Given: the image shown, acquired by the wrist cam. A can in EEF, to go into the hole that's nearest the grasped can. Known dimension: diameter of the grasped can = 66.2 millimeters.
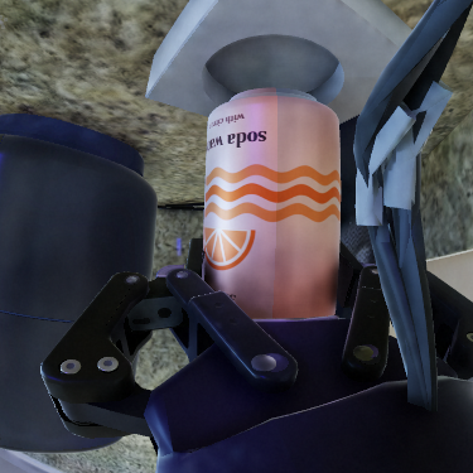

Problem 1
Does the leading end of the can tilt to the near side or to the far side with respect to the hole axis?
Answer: near side

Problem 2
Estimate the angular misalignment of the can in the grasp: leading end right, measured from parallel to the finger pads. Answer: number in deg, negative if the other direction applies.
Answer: 0

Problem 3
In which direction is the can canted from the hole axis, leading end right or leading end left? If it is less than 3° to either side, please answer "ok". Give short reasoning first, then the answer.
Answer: Leading end at (273, 104)
50 mm back along its center line: (272, 202)
If it were straight, that would be at (274, 198)
The difference has a component of 1.9 px left
At about 2.12 px/mm, that's 1.9 / 2.12 = 0.9 mm
Its tail end leans asin(0.9 / 50) = 1° that way, so its leading end points right
Answer: ok

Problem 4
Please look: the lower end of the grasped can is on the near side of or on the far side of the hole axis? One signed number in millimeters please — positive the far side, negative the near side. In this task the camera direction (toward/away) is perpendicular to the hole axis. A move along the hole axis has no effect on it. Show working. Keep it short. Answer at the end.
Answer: Leading end at (273, 104), hole at (272, 84)
Gap along the axis ≈ 5.4 mm
Pushed straight in, it lands at (273, 95)
Its miss has a component of 11.1 px to the far side
Scale that way ≈ 1.11 px/mm
Offset = 11.1 / 1.11 = 10.0 mm
Answer: 10.0

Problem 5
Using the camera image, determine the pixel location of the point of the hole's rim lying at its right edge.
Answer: (343, 84)

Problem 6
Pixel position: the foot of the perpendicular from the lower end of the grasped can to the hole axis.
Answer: (273, 93)
